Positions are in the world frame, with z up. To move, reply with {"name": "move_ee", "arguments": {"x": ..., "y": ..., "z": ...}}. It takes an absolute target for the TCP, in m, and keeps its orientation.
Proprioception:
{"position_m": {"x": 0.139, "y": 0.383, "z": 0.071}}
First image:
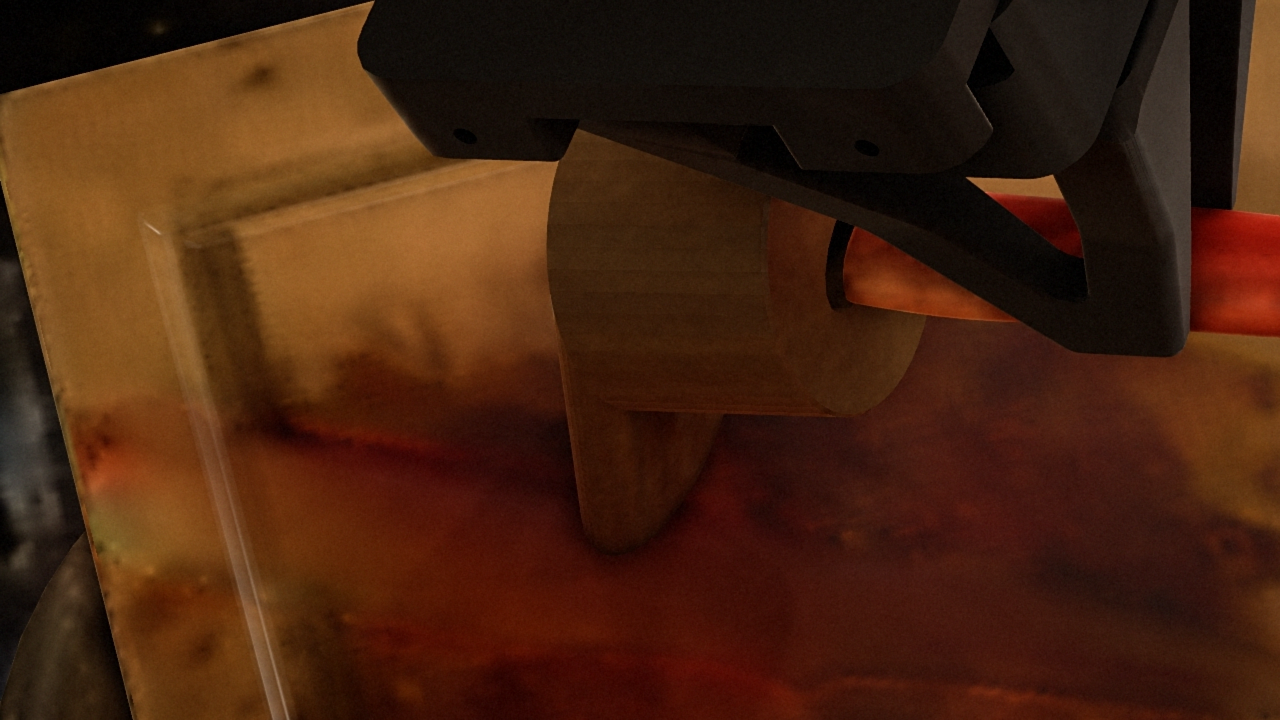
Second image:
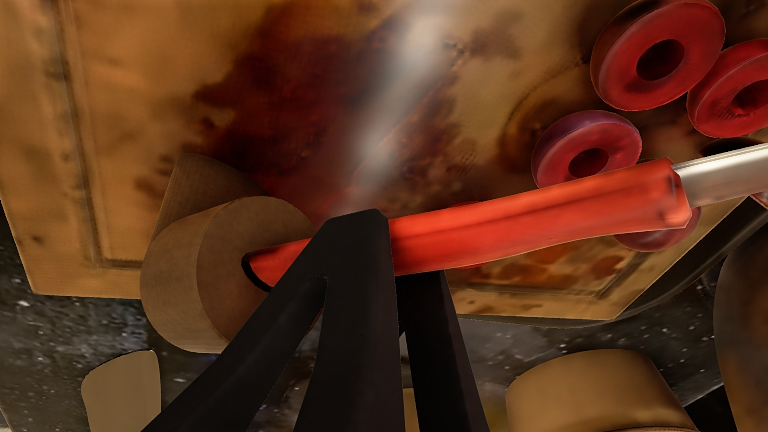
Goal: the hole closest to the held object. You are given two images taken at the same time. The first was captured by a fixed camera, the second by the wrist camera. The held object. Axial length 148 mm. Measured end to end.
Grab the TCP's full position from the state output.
{"x": 0.139, "y": 0.383, "z": 0.071}
